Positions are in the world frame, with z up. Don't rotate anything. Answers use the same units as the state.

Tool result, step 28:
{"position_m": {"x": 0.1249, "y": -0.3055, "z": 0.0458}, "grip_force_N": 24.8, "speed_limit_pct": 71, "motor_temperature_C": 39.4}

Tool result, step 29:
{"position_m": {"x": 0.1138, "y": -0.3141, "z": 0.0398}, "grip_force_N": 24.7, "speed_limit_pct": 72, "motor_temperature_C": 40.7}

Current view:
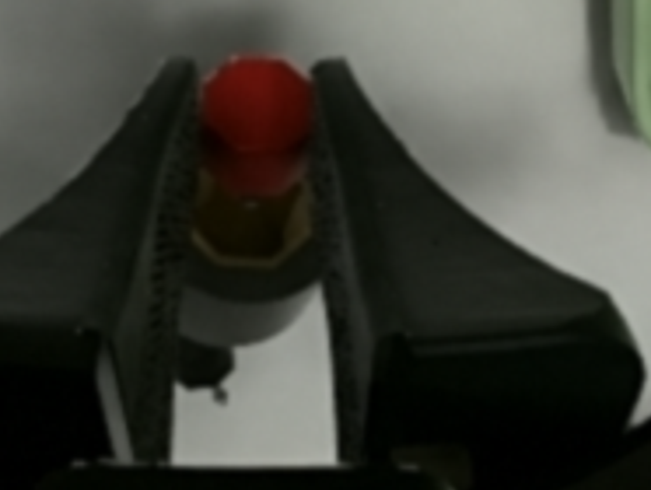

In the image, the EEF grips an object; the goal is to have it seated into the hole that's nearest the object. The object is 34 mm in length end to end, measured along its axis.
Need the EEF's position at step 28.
{"x": 0.1249, "y": -0.3055, "z": 0.0458}
